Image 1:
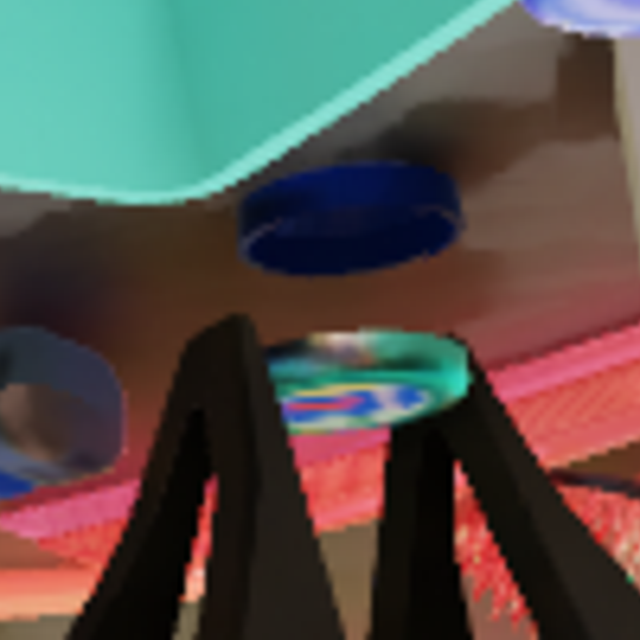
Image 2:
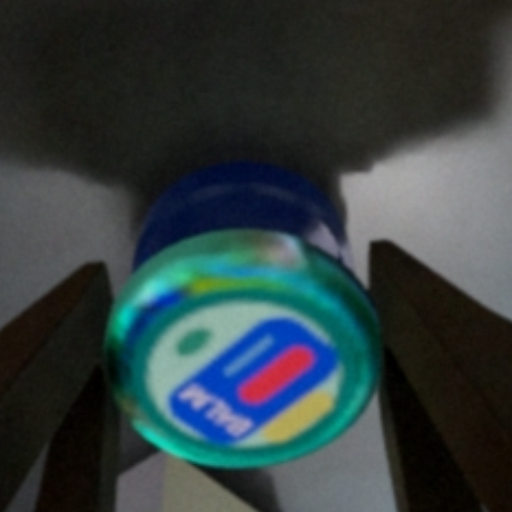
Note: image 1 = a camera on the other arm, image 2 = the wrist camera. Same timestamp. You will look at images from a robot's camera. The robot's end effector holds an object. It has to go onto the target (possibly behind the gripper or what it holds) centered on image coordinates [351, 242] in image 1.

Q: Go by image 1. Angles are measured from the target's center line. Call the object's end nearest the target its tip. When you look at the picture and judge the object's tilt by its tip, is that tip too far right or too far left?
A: The tip is too far right.
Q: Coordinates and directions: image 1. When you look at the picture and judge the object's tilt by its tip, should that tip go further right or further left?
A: The tip should go further left.
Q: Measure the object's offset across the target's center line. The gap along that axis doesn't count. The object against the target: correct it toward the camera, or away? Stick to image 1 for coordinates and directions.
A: toward the camera
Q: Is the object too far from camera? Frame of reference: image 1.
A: Yes
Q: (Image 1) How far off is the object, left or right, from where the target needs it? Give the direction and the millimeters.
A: 3 mm left
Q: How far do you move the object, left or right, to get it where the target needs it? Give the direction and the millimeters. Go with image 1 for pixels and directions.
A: 3 mm right
